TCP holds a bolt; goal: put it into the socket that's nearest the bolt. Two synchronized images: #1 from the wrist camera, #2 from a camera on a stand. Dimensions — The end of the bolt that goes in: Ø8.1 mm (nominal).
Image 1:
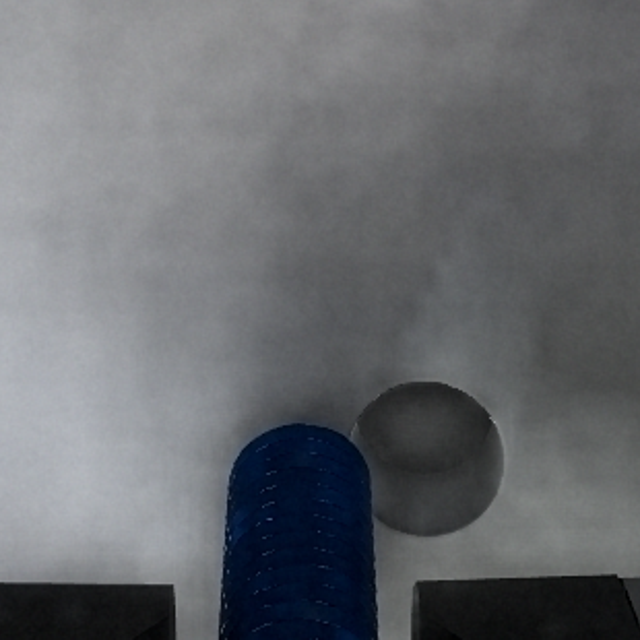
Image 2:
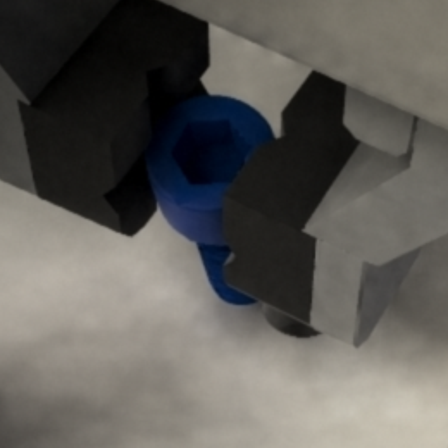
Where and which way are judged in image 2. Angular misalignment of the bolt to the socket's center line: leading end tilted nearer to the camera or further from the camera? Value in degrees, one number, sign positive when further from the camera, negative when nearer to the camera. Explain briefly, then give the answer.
If it were straight, the bolt would be seen about 39° from end-on
It's seen about 25° from end-on
Its rear end leans 39 - 25 = 14° nearer to the camera, so its leading end points further from the camera
Final answer: 14
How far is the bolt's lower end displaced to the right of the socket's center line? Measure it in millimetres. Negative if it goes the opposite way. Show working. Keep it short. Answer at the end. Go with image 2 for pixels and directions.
Leading end at [244, 272], socket at [303, 304]
Gap along the axis ≈ 2.0 mm
Pushed straight in, it lands at [244, 283]
Its miss has a component of 57.8 px to the left
Scale that way ≈ 8.82 px/mm
Offset = 57.8 / 8.82 = 6.6 mm
Final answer: -6.6
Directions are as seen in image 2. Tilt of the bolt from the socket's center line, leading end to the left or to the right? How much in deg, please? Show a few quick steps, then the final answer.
Leading end at [244, 272]
20 mm back along its center line: [221, 190]
If it were straight, that would be at [238, 148]
The difference has a component of 17.7 px to the left
At about 9.97 px/mm, that's 17.7 / 9.97 = 1.8 mm
Its rear end leans asin(1.8 / 20) = 5° that way, so its leading end points to the right
Final answer: right, 5°
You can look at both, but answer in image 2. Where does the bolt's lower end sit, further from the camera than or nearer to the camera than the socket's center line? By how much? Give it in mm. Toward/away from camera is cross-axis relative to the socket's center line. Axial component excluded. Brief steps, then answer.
Image 2: leading end at [244, 272], socket at [303, 304]
Image 1: leading end at [299, 478], socket at [425, 459]
Let g be the gap along the axis, d the offset away from image 2's camera, and s the offset to the right in image 2
s ≈ -6.5 mm
In image 2 it looks 3.5 mm out along the axis: 0.61 g + 0.79 d + 0.03 s = 3.5
In image 1 it looks 0.9 mm out along the axis: 0.35 g - 0.83 d - 0.43 s = 0.9
Solving: g = 2.0 mm, d = 3.1 mm
Final answer: further, 3.1 mm
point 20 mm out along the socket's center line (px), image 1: [432, 619]
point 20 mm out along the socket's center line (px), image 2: [303, 184]
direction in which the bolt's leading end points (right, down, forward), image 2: [-0.01, 0.34, 0.94]
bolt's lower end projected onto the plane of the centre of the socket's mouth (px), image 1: [301, 465]
